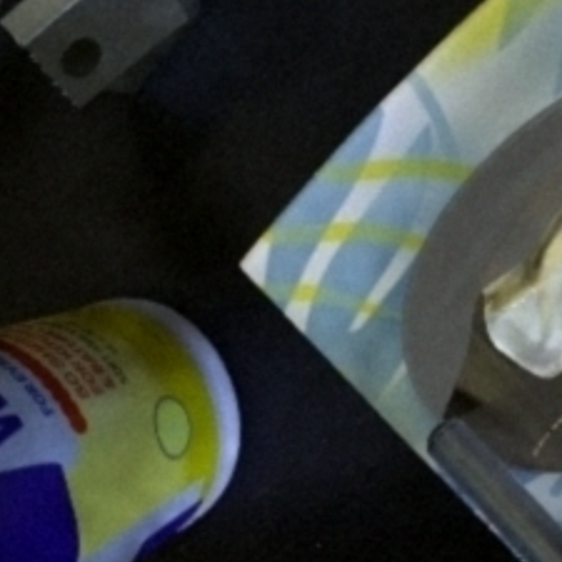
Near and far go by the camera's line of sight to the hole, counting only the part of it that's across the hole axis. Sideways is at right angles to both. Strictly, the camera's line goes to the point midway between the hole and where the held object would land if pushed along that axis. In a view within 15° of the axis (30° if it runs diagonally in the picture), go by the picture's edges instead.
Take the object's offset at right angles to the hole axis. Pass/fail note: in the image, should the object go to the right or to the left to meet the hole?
To the right

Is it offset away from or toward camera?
Toward

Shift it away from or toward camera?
Away
